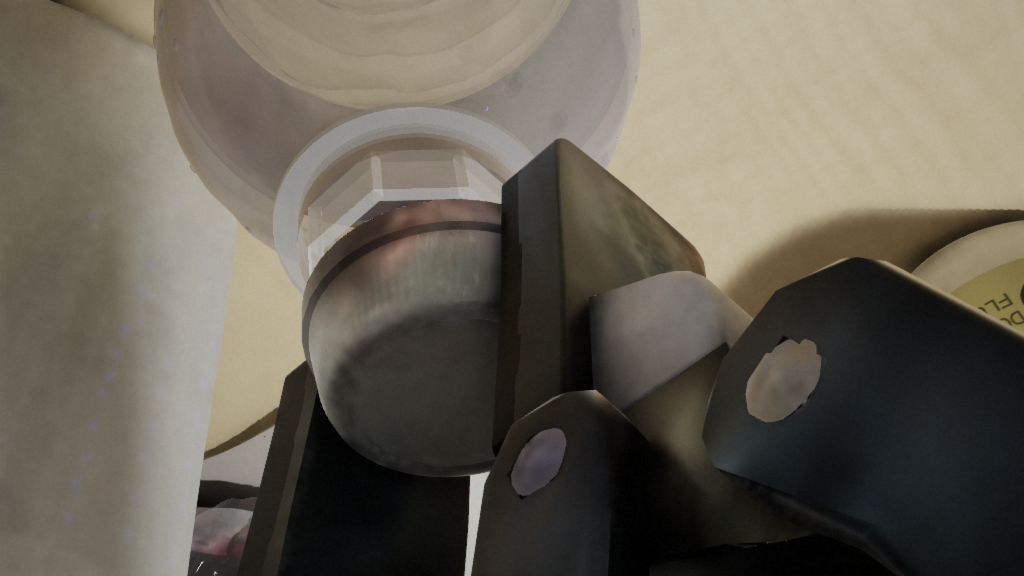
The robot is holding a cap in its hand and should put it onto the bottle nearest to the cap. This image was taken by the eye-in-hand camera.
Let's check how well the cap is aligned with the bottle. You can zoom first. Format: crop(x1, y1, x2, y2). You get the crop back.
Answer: crop(290, 80, 710, 500)
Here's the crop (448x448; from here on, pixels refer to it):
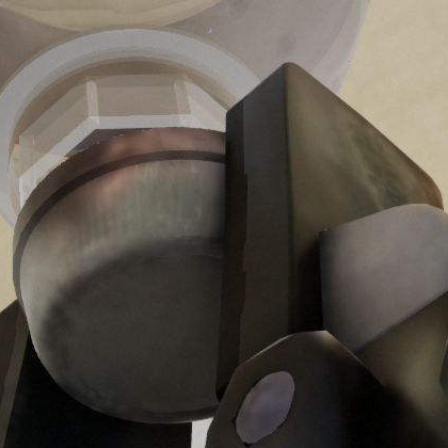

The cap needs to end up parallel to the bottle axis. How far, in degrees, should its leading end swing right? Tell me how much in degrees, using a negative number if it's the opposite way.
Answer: 0

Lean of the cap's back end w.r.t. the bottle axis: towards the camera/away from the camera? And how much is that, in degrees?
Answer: away, 5°
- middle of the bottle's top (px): [138, 213]
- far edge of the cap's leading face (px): [179, 349]
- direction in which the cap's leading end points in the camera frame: [-0.12, -0.69, 0.71]
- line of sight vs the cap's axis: 45°
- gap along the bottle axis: 5.5 mm
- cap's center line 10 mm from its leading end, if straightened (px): [178, 320]
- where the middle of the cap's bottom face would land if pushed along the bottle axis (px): [165, 212]
